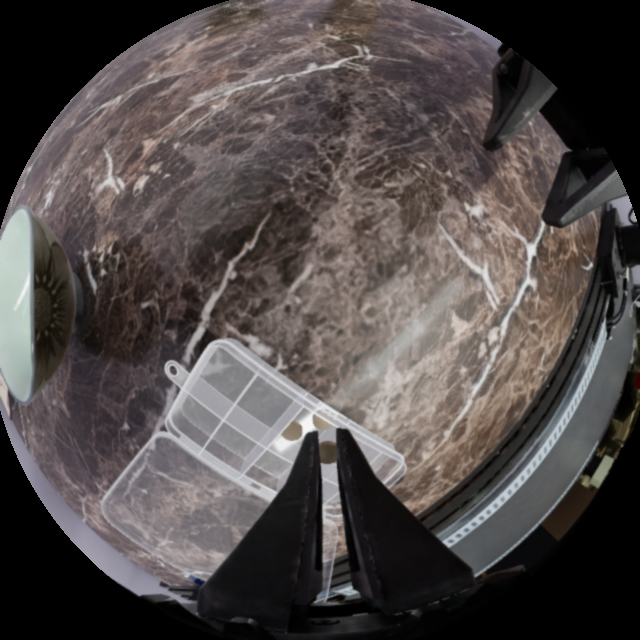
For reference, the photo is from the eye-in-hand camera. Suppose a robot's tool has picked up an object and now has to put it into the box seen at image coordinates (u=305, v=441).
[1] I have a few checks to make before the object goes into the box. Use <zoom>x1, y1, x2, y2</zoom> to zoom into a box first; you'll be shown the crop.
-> <zoom>230, 360, 450, 580</zoom>
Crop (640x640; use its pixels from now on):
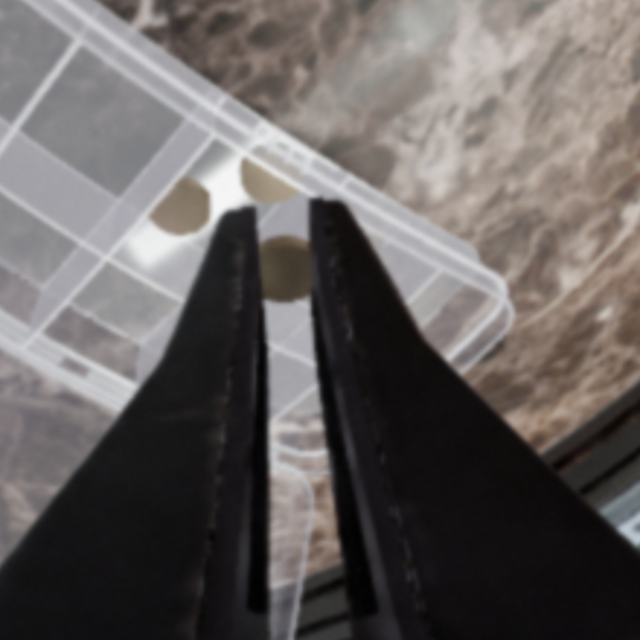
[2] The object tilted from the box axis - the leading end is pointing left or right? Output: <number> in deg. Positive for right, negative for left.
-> 4
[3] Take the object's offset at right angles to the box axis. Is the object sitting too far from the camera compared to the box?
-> Yes
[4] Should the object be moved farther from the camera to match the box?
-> No
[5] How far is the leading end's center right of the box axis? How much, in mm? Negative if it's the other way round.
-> 9.9
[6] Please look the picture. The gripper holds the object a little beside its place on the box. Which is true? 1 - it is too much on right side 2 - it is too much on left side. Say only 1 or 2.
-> 1
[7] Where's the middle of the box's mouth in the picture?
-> (220, 238)
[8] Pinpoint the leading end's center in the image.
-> (284, 259)
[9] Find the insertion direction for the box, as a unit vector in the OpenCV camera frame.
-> [-0.07, -0.08, 0.99]
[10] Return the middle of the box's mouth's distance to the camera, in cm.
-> 11.5 cm
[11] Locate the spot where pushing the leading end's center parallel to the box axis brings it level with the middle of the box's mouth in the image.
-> (282, 248)
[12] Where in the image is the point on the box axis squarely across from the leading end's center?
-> (221, 249)
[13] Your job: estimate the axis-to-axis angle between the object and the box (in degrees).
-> 4°
